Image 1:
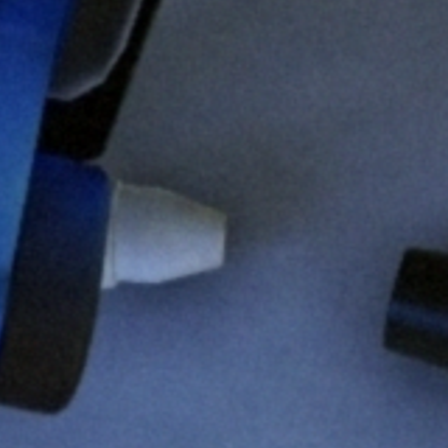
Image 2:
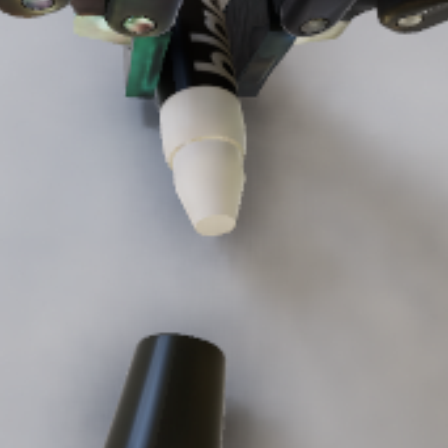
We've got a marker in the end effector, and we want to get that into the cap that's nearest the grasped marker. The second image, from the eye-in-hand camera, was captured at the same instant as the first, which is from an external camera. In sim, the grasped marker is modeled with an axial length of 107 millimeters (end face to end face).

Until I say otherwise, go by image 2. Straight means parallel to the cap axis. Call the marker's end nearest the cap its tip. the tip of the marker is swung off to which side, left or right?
right
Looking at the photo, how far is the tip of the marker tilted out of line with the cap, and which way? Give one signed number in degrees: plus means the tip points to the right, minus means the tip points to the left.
12.8°
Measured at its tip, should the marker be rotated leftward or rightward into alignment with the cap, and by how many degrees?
Leftward, 12.8°
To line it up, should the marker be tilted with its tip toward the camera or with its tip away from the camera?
Tilt it 4.4° with its tip toward the camera.
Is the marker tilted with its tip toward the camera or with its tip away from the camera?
It's tilted 4.4° with its tip away from the camera.
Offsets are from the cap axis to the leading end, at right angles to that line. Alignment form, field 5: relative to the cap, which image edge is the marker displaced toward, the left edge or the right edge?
Right edge
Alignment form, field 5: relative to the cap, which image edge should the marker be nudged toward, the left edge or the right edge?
Left edge
